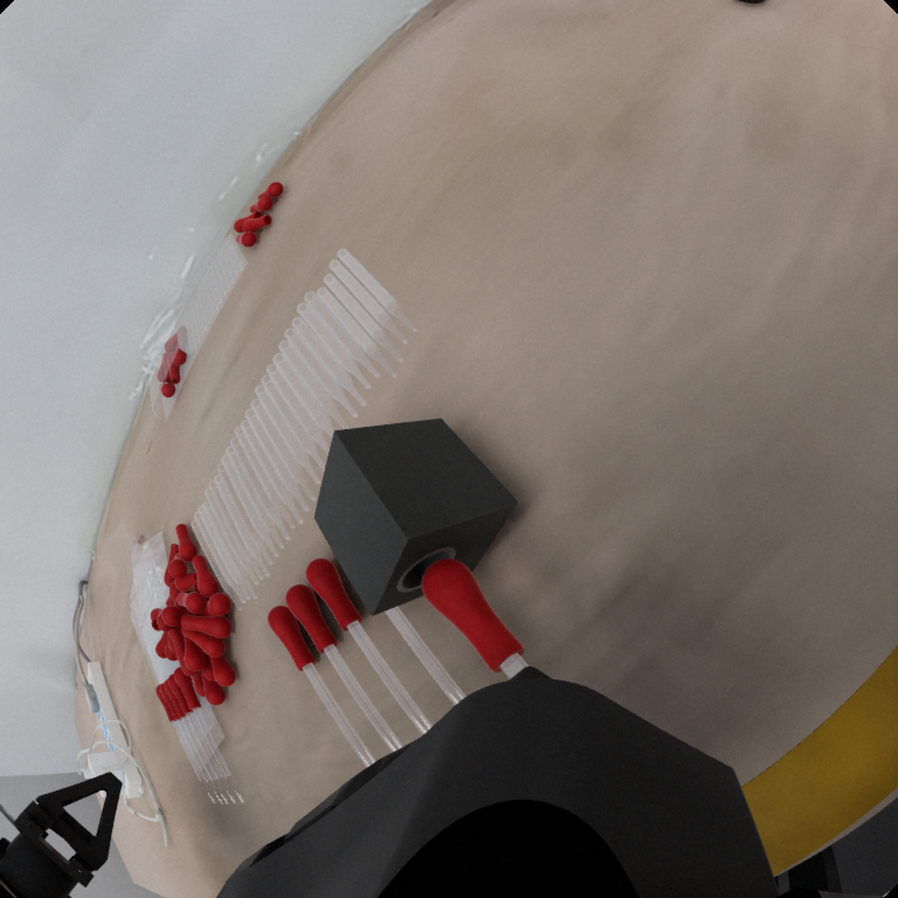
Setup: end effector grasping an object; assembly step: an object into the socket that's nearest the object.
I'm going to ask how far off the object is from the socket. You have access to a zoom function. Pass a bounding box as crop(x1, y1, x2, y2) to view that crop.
crop(360, 470, 590, 700)
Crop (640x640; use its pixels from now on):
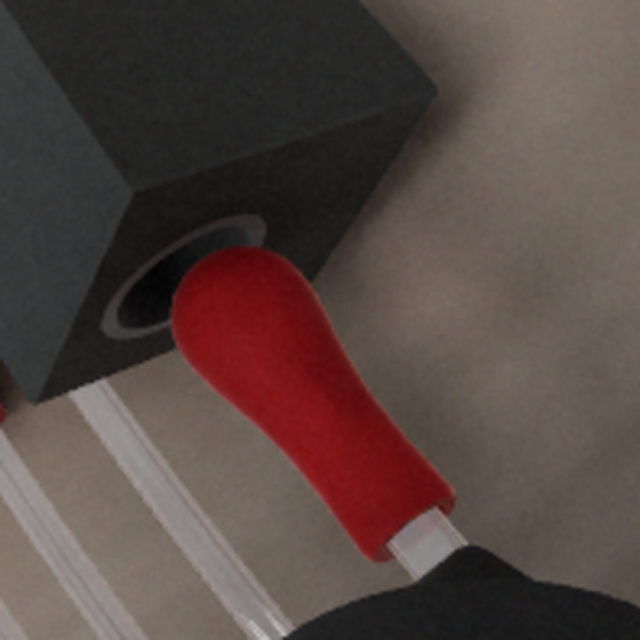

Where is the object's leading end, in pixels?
(205,268)

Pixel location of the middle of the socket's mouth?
(185,279)

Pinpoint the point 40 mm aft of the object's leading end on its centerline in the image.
(430,548)

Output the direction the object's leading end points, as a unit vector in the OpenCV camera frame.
[-0.54, -0.52, 0.66]

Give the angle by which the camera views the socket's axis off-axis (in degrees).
70°

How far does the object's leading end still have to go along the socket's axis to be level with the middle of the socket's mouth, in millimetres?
1.4 mm

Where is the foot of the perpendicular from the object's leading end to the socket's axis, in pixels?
(192,288)

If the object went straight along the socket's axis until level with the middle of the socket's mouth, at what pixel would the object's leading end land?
(198,258)

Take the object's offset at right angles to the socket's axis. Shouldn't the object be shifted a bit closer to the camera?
No

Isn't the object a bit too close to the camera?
Yes

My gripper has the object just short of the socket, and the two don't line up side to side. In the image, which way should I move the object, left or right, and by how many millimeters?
Left, 2.5 mm

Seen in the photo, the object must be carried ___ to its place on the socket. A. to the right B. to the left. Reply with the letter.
B

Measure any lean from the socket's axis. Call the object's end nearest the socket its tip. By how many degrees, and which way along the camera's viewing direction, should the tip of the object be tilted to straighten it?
10° toward the camera

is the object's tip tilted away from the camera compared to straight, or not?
yes

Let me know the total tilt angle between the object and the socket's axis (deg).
10°
